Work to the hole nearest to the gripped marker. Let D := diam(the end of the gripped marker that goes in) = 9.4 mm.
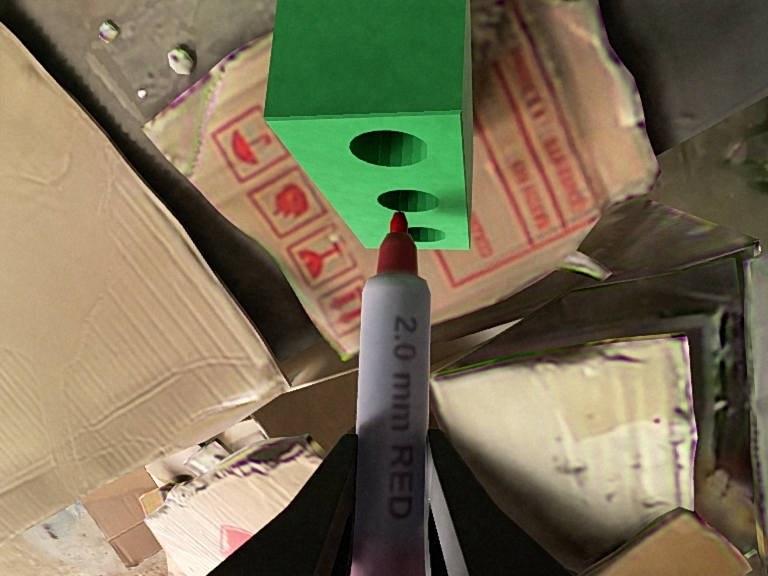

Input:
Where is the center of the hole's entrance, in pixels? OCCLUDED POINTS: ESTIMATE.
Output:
(408, 201)

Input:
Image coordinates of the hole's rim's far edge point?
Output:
(407, 212)

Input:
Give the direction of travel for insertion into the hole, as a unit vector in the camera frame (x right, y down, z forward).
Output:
[0.06, -0.98, 0.19]

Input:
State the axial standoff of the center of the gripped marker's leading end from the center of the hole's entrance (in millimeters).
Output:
2.6

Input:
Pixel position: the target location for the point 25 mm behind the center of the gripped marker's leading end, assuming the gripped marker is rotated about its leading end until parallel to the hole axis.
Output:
(393, 314)

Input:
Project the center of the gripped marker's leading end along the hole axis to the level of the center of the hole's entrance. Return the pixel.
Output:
(400, 201)

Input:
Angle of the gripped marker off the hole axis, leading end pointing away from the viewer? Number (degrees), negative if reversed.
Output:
-1

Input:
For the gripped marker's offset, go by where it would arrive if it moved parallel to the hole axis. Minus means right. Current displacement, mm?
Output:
2.0 mm

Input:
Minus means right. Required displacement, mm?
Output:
-2.0 mm

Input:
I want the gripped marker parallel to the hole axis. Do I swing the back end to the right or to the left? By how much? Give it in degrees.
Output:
2° left

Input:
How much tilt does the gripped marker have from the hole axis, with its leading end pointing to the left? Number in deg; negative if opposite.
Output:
2
